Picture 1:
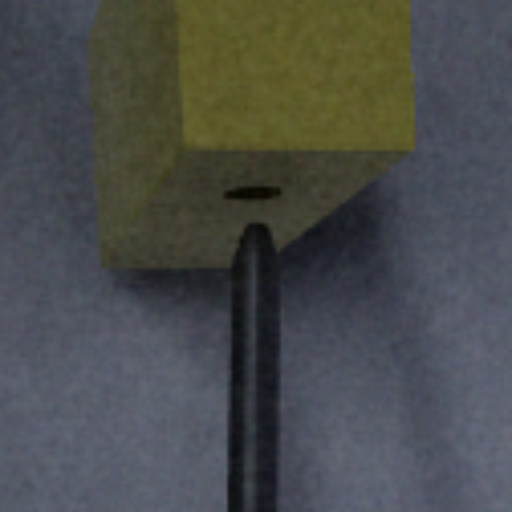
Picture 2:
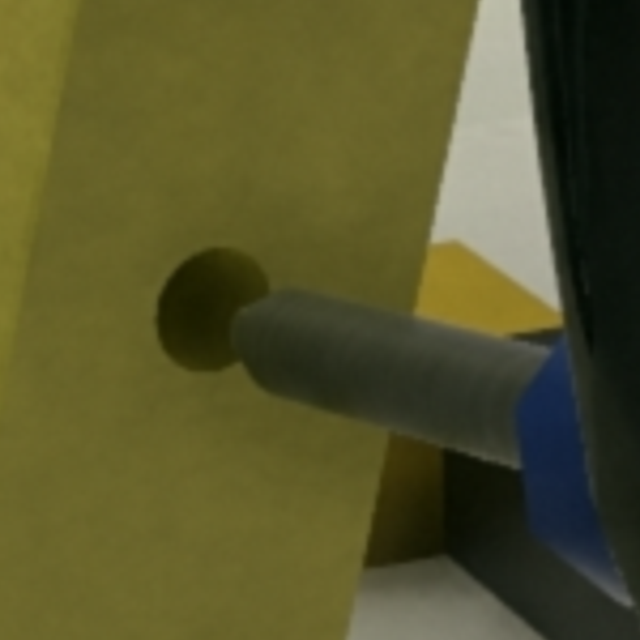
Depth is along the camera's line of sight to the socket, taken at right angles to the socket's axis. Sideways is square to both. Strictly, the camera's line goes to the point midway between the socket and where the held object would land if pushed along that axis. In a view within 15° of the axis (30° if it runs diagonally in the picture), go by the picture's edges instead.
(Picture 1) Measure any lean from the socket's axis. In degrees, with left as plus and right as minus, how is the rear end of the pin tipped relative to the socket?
+3.6°
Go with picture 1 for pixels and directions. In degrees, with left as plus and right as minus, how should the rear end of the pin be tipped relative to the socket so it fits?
-3.6°
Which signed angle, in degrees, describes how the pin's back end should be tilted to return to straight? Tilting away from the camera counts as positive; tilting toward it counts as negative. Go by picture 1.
+11.3°
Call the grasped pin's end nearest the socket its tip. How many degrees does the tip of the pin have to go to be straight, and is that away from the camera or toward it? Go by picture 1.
11.3°, toward the camera
